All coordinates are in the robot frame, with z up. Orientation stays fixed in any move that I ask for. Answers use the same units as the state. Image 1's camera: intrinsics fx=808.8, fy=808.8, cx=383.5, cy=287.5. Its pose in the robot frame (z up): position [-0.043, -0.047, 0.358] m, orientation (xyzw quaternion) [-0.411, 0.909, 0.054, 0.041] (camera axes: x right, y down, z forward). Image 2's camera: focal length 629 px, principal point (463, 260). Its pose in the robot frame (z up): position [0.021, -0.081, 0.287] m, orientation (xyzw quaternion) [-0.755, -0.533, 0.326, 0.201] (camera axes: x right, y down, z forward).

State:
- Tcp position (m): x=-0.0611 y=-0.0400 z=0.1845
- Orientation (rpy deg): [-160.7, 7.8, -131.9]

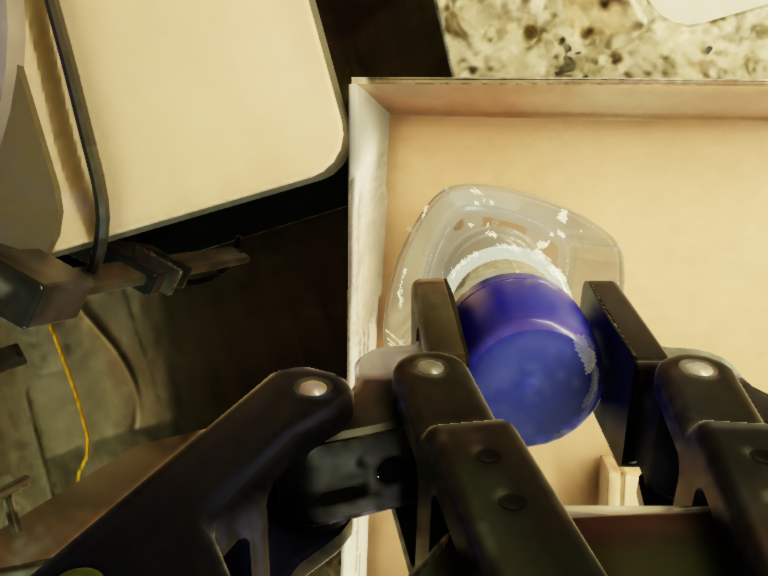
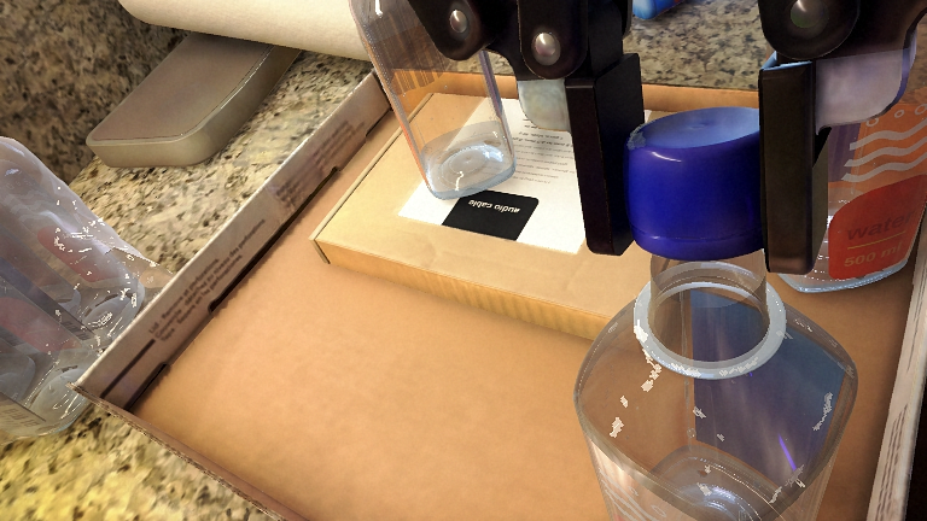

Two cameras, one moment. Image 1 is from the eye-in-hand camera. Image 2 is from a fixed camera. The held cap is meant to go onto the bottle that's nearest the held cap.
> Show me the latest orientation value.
[-160.7, 7.8, -131.9]

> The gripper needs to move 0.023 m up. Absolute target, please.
x=-0.0611 y=-0.0400 z=0.2075

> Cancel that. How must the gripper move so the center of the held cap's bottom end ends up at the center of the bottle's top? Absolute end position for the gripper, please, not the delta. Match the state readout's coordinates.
x=-0.0595 y=-0.0409 z=0.1756
